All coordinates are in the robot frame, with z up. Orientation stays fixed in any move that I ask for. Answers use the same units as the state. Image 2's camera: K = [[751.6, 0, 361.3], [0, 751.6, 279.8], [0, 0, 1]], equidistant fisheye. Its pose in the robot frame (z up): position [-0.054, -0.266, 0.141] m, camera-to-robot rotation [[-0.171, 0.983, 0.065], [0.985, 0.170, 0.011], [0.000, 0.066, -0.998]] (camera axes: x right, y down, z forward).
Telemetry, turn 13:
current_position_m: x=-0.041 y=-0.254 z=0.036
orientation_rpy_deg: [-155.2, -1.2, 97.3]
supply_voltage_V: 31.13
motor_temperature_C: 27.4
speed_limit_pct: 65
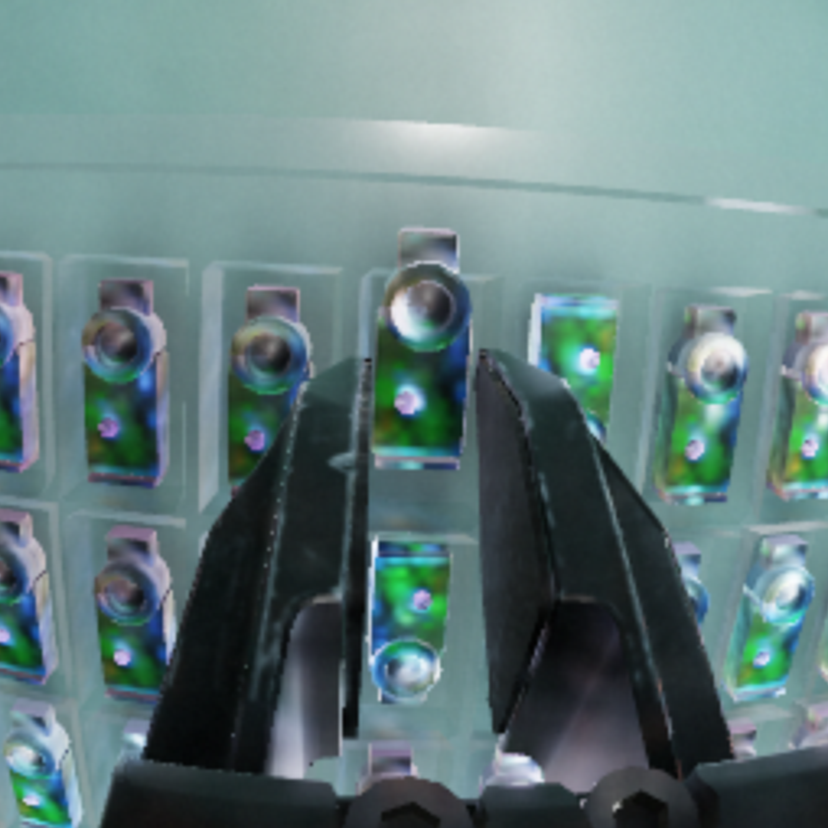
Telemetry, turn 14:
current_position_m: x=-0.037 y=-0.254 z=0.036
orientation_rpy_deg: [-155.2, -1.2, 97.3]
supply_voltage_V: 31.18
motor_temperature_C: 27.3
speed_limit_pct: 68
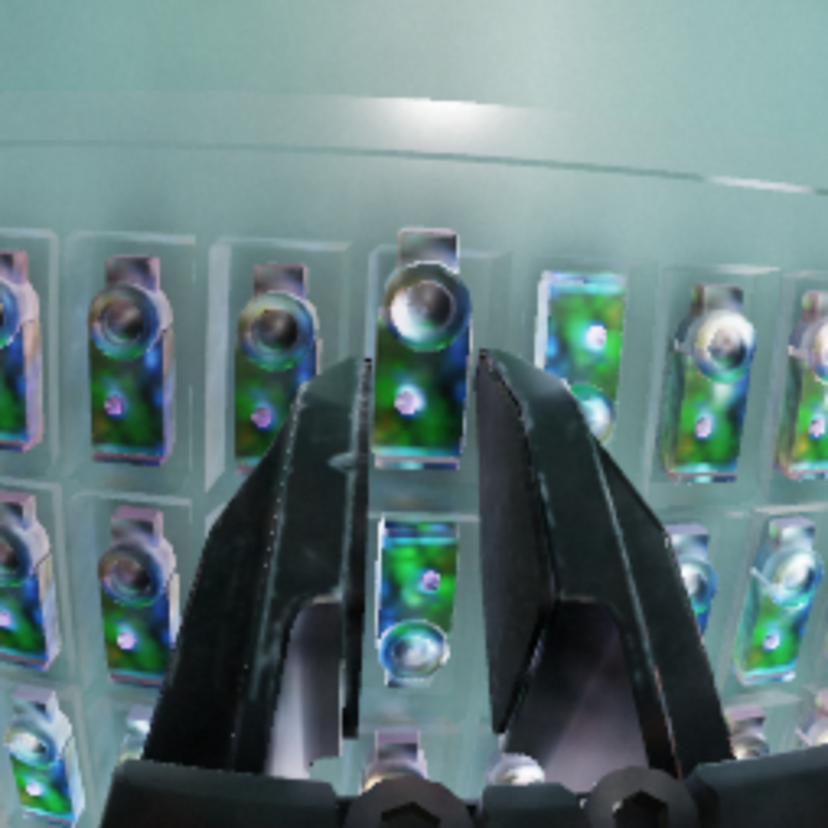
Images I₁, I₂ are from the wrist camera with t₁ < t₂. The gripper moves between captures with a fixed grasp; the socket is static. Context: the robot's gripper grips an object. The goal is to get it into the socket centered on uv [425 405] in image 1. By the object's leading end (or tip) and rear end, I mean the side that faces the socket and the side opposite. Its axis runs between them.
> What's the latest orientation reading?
[-155.2, -1.2, 97.3]
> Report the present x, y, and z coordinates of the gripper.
x=-0.037 y=-0.254 z=0.036
